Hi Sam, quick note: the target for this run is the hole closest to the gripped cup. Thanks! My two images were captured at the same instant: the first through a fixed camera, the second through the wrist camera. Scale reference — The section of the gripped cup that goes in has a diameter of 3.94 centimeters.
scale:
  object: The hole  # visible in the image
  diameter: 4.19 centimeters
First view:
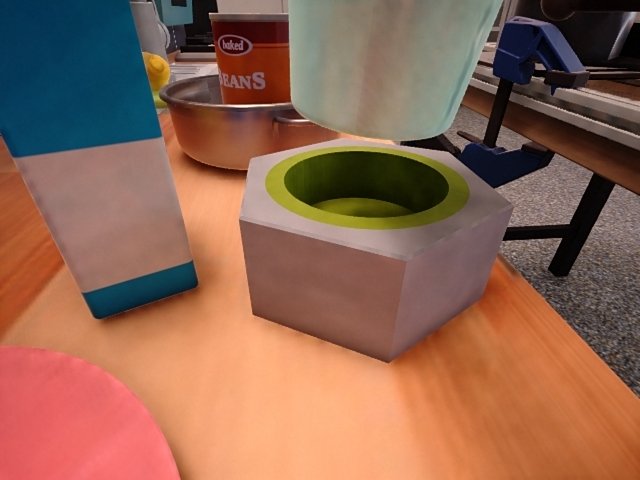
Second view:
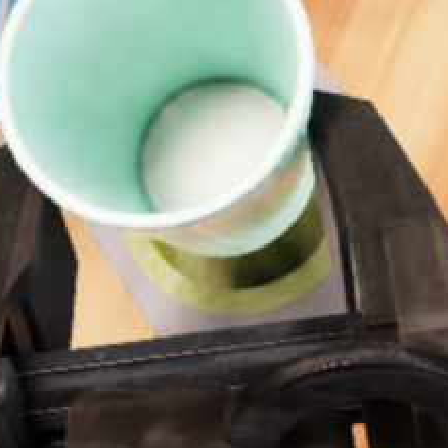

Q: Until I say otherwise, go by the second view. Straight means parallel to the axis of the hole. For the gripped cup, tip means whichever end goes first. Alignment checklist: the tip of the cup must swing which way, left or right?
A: right
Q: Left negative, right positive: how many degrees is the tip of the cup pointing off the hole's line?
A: -3°
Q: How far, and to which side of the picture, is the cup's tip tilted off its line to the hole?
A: 3° to the left
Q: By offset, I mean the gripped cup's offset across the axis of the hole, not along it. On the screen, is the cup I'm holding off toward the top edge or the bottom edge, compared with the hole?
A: top
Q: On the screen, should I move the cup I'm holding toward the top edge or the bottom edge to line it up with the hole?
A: bottom
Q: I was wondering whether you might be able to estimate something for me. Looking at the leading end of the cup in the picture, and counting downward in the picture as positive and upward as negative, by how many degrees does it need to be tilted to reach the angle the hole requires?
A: +6°
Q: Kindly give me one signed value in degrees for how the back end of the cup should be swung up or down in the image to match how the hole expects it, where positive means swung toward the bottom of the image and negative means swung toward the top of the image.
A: -6°
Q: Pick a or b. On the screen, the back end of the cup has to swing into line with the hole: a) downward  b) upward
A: b
